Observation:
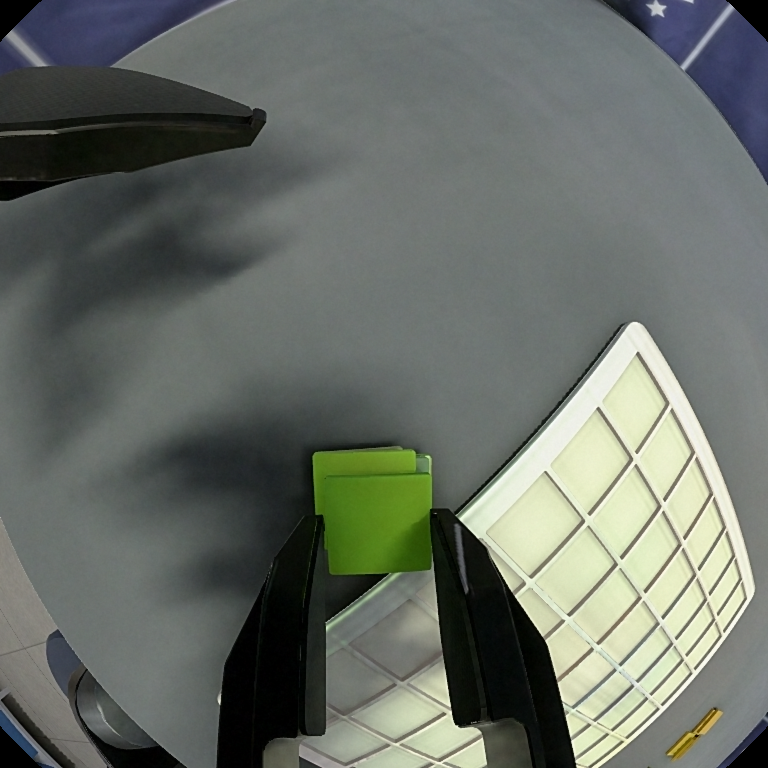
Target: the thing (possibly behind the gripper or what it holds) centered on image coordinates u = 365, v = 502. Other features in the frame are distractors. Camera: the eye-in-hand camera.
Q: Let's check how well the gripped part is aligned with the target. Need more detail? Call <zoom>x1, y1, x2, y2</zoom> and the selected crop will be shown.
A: <zoom>260, 380, 520, 640</zoom>
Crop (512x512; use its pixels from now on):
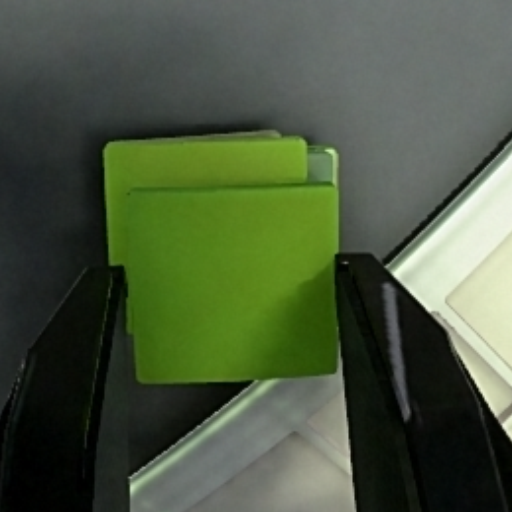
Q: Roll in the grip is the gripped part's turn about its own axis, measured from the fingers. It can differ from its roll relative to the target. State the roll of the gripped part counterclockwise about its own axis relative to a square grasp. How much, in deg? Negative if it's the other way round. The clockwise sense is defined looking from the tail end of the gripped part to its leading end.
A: 1
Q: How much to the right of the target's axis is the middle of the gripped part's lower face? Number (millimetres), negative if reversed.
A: 3
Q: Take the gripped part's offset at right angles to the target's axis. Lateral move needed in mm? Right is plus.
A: -3 mm
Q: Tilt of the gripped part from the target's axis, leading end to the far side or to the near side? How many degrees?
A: 0°
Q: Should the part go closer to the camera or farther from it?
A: Closer
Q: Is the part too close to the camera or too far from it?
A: Too far
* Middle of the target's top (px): (208, 241)
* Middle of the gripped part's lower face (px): (234, 282)
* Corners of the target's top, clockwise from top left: (101, 143), (307, 137), (310, 327), (113, 335)
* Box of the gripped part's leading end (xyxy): [127, 180, 334, 373]
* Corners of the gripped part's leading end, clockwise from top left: (127, 186), (334, 180), (333, 364), (138, 373)
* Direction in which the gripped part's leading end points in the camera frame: [-0.07, 0.06, 1.00]
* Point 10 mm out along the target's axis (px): (209, 263)
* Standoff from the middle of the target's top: 2 mm
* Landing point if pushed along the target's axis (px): (233, 278)
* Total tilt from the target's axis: 0°
